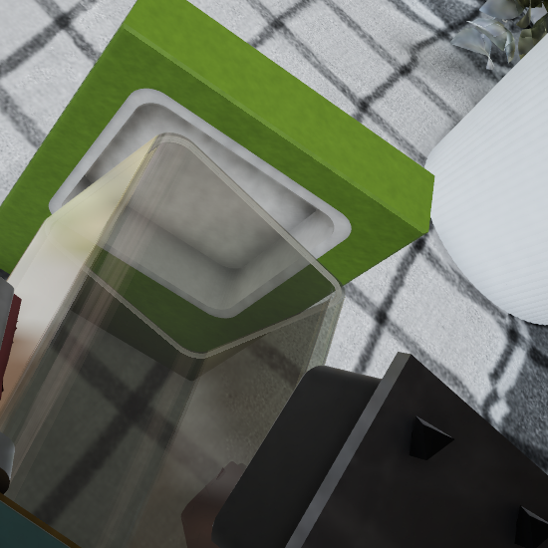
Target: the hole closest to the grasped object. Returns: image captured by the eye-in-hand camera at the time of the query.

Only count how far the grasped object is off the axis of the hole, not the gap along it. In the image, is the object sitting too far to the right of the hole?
Yes
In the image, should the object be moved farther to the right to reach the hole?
No
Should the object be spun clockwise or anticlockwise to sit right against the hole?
anticlockwise
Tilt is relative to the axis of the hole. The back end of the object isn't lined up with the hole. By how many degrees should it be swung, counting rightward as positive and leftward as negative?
+3°
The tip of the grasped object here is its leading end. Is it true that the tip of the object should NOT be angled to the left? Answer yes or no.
no
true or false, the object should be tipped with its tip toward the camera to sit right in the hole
true
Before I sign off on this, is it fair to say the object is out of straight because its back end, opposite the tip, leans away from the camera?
No
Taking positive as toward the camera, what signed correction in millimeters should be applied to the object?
-10.6 mm
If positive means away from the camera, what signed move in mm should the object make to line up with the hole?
+10.6 mm
